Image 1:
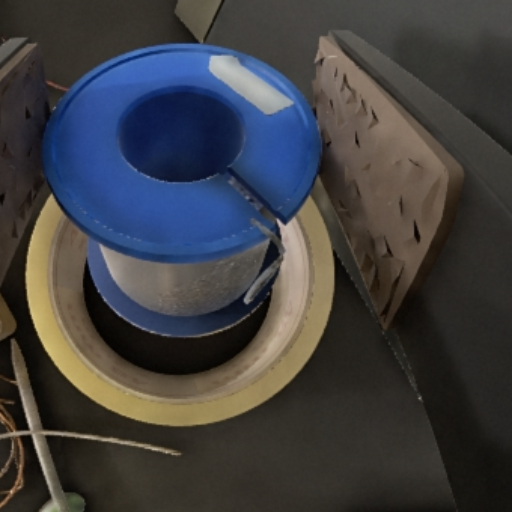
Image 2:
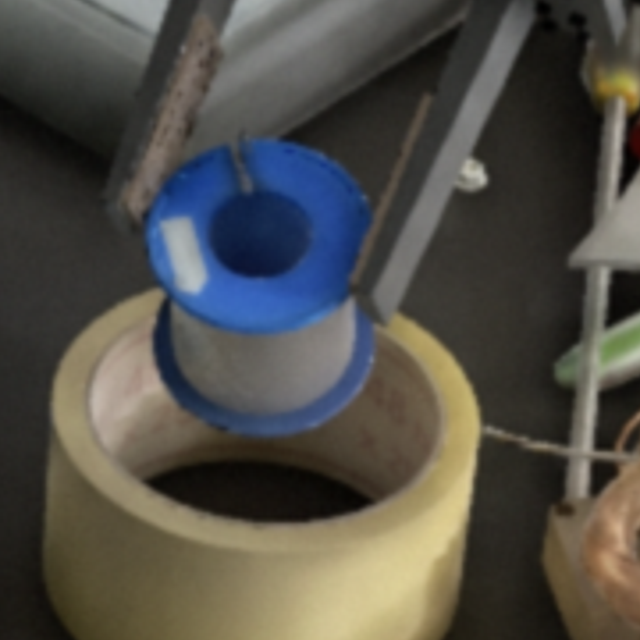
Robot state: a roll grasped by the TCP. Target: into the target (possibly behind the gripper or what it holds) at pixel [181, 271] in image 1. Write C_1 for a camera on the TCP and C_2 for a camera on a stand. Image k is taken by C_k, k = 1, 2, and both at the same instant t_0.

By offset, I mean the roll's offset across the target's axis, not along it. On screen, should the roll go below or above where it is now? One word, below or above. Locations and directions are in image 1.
below
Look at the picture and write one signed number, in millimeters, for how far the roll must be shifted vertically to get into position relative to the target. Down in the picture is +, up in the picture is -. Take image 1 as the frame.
+5.1 mm
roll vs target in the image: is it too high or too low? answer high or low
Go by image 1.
high
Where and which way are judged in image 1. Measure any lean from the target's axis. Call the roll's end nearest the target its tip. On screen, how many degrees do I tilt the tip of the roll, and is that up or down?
19°, up
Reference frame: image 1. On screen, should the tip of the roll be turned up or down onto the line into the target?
up
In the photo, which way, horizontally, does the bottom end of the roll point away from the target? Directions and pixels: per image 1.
Right
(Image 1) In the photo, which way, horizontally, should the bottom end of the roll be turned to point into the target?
Left
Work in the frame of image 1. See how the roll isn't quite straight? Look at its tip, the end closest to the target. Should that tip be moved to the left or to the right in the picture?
Left
